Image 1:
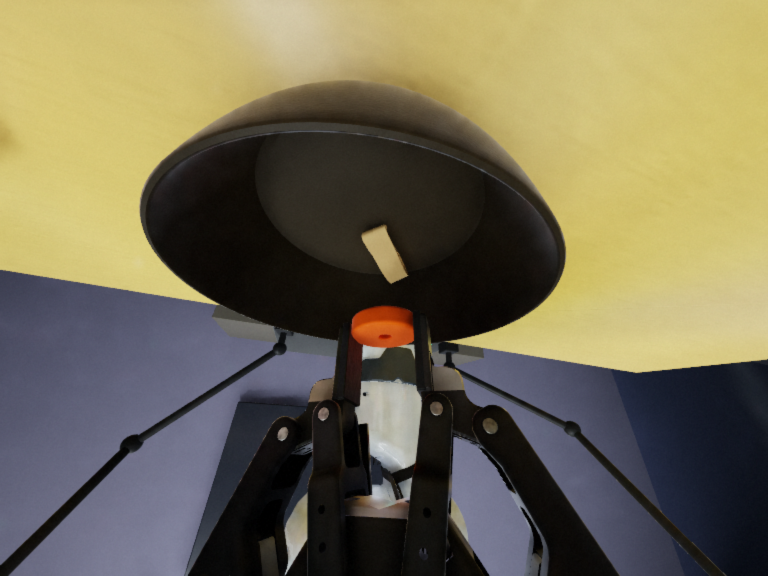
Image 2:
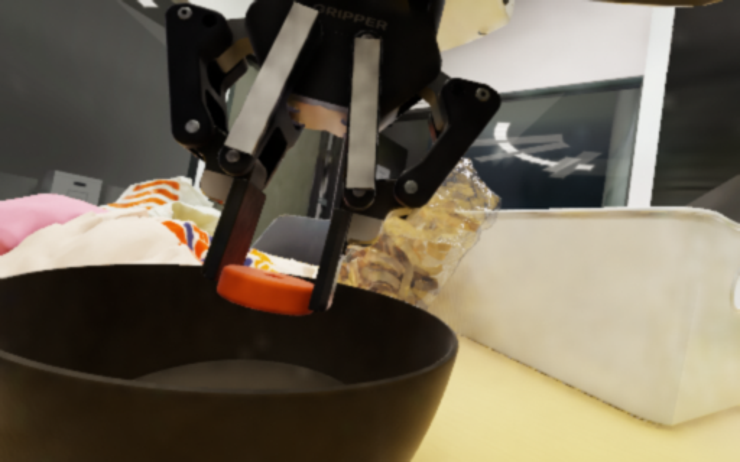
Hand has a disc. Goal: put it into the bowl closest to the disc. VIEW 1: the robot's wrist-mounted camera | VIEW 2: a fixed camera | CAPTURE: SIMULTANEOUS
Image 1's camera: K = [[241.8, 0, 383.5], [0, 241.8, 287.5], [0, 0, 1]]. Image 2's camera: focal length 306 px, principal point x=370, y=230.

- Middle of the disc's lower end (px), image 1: x=384, y=320
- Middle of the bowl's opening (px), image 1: x=360, y=301
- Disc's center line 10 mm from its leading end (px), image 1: x=385, y=337
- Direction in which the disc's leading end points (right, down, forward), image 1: [-0.01, -0.84, 0.54]
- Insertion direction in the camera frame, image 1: [0.06, -0.89, 0.46]
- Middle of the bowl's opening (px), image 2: x=264, y=296
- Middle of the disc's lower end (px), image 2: x=266, y=301
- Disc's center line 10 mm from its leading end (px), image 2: x=274, y=276
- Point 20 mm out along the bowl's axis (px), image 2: x=271, y=252
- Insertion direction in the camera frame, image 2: [-0.16, 0.99, -0.04]
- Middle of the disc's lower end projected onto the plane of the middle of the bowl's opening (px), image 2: x=265, y=308
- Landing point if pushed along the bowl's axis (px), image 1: x=385, y=315

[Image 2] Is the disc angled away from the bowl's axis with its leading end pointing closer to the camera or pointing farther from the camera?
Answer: Closer

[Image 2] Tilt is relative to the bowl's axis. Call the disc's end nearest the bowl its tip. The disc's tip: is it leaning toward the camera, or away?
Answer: toward

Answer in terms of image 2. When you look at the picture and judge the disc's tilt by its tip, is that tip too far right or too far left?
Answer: The tip is too far left.

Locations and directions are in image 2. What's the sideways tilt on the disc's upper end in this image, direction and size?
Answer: Right, 7°

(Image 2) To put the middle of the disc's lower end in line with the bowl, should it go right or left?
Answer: Left

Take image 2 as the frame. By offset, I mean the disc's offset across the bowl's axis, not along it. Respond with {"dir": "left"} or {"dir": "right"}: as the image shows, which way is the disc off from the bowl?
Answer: {"dir": "right"}

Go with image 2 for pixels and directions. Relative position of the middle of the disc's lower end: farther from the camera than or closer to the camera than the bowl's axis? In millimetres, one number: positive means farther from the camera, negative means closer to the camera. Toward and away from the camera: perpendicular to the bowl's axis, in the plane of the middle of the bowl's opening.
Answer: -21.4

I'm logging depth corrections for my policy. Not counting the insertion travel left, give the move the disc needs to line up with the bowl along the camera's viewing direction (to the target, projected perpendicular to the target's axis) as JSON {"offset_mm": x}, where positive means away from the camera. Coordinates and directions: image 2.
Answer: {"offset_mm": 21.4}
